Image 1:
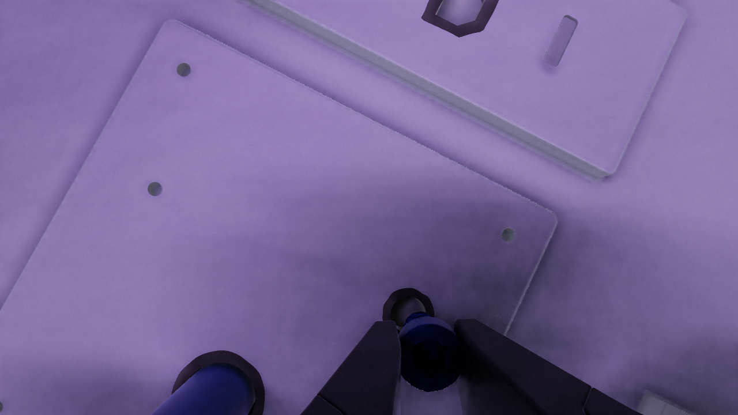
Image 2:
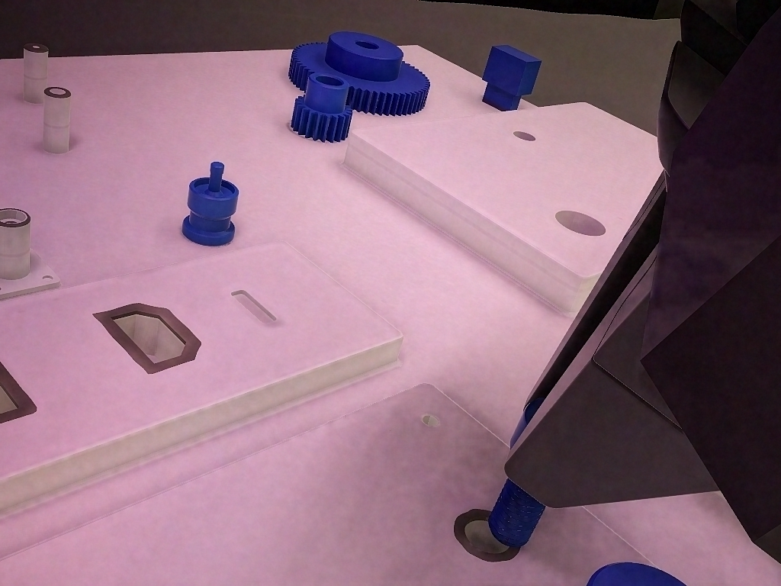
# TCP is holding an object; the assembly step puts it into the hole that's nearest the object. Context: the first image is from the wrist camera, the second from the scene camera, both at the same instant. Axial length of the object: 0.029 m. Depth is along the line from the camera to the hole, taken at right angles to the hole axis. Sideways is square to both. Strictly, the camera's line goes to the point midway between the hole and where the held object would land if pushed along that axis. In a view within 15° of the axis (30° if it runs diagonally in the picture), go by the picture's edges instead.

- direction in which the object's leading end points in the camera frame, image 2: [-0.23, 0.77, 0.60]
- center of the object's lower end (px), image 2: (508, 529)
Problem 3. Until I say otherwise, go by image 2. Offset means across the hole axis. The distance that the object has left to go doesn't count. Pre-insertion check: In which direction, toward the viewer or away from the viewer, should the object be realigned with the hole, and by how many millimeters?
Toward the viewer, 2.8 mm
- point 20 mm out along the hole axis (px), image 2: (520, 454)
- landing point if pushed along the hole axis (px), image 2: (507, 532)
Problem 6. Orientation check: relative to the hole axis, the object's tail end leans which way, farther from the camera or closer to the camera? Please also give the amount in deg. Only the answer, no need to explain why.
closer, 6 degrees
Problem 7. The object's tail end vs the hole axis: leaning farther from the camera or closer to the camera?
closer
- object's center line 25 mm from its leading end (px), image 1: (427, 353)
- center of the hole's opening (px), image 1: (408, 314)
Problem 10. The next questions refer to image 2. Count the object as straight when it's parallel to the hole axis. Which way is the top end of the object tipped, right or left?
It's tipped right.
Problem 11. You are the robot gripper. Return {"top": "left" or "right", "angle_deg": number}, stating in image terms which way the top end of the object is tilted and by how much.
{"top": "right", "angle_deg": 3}
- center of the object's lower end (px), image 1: (420, 328)
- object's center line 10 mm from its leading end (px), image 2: (525, 495)
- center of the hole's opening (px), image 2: (487, 534)
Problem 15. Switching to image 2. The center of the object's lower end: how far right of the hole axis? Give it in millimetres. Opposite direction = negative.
3.1
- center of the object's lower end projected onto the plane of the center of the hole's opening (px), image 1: (419, 327)
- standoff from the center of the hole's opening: 0.8 mm
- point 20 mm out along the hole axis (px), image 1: (421, 327)
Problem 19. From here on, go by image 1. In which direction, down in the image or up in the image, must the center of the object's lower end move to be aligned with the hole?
up
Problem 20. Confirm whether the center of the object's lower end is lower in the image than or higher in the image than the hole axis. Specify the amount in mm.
lower, 3.2 mm
